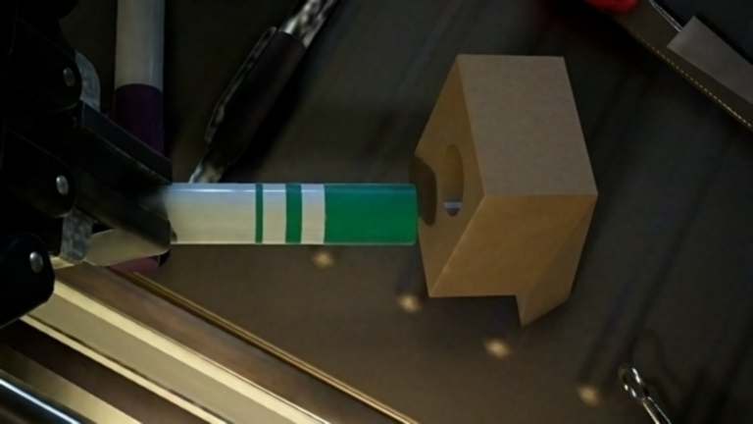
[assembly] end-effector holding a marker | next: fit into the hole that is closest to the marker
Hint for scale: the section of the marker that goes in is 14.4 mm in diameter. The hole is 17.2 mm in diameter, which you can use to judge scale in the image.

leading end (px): (413, 214)
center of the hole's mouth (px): (452, 180)
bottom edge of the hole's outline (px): (452, 217)
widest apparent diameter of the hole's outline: 73 px
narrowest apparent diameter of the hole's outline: 22 px
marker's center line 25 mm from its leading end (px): (309, 213)
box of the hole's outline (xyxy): [441, 144, 463, 216]
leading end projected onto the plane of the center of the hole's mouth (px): (444, 214)
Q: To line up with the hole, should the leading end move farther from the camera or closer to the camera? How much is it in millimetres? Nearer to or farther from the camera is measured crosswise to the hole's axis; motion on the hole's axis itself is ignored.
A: 6 mm closer
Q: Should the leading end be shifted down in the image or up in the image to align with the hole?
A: up
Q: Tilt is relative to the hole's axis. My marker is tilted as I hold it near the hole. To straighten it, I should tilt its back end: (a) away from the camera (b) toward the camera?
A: b
